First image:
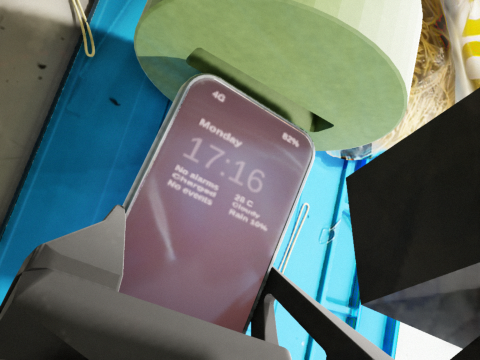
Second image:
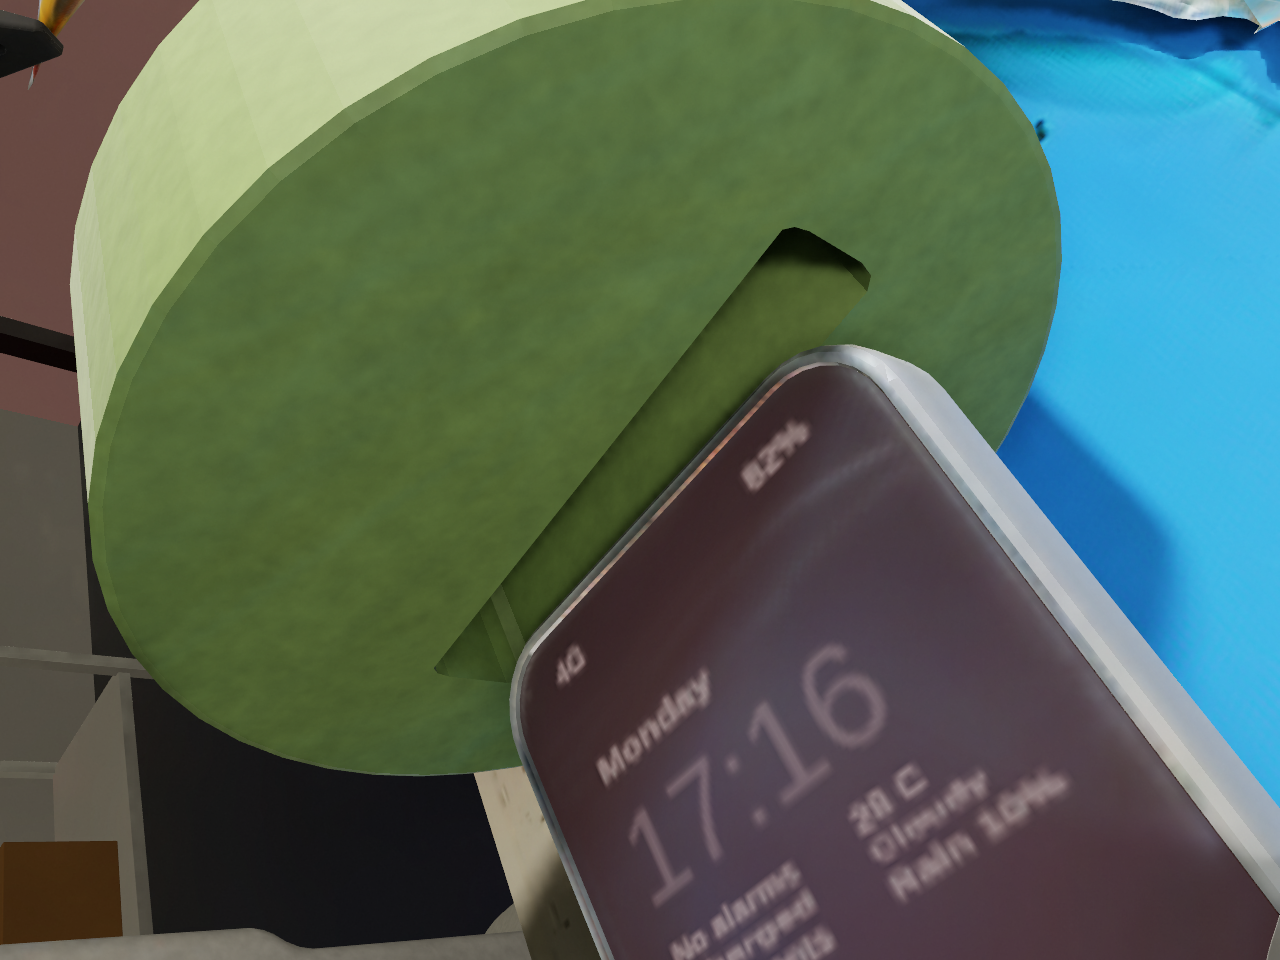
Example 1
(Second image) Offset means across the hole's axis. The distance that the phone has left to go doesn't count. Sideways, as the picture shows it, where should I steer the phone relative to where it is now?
Further left

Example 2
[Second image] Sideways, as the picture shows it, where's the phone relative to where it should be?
Too far right

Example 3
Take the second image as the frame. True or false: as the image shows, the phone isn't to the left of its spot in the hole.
True

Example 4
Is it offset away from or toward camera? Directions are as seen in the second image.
Away

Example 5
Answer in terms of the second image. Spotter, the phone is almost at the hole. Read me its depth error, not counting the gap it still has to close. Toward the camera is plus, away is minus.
-2 mm

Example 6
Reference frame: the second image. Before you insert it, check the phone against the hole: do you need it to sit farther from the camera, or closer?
Closer

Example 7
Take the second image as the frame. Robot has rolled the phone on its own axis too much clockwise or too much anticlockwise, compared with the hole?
anticlockwise

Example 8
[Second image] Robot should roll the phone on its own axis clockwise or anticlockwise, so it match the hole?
clockwise

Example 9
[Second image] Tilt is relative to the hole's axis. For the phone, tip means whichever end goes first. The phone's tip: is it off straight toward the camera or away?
Toward, by 8°.

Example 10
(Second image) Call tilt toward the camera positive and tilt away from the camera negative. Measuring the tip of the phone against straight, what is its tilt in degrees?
+8°

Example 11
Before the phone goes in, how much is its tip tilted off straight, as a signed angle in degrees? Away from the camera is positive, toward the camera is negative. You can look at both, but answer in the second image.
-8°
